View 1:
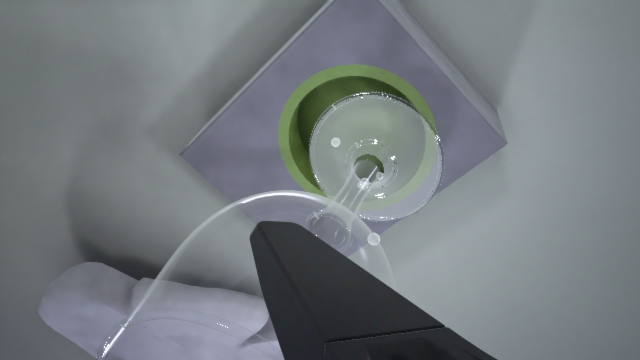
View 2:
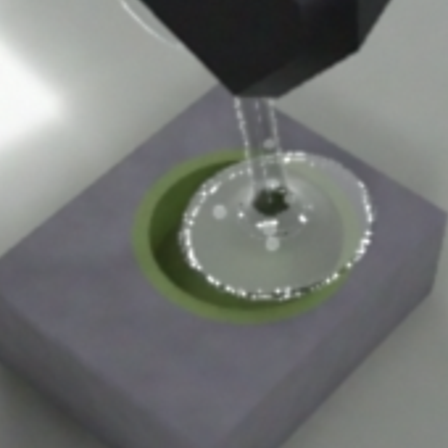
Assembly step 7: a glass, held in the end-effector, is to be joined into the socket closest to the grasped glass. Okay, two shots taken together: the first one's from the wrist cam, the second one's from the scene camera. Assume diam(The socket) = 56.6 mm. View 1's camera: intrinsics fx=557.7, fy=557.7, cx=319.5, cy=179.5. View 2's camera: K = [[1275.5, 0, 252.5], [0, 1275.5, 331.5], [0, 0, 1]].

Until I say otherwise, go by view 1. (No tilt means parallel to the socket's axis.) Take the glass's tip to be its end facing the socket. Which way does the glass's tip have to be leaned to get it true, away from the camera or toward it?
Toward

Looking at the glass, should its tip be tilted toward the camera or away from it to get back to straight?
toward

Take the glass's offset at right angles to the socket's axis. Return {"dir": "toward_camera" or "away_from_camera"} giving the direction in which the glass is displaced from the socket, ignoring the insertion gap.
{"dir": "away_from_camera"}

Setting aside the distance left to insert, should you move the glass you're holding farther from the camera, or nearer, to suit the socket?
Nearer

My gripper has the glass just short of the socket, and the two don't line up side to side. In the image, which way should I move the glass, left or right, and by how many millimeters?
Left, 9 mm

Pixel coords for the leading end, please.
[375, 158]

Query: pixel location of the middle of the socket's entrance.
[355, 142]

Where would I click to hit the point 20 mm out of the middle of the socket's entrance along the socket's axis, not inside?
[350, 164]

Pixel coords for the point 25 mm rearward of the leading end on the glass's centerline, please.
[359, 182]

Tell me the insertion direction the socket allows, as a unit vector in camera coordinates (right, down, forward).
[0.16, -0.47, 0.87]

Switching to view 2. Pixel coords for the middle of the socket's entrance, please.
[246, 231]

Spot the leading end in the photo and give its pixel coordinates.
[277, 228]

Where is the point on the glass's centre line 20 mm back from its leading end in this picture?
[268, 177]

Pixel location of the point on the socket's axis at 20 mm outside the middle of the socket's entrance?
[247, 184]

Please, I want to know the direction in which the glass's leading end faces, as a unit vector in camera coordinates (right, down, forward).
[0.14, 0.63, 0.76]

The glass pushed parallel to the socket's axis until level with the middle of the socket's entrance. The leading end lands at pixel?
[276, 240]

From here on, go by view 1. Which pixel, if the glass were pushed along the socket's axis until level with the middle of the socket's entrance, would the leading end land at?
[375, 152]

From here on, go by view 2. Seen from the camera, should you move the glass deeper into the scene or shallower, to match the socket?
Deeper
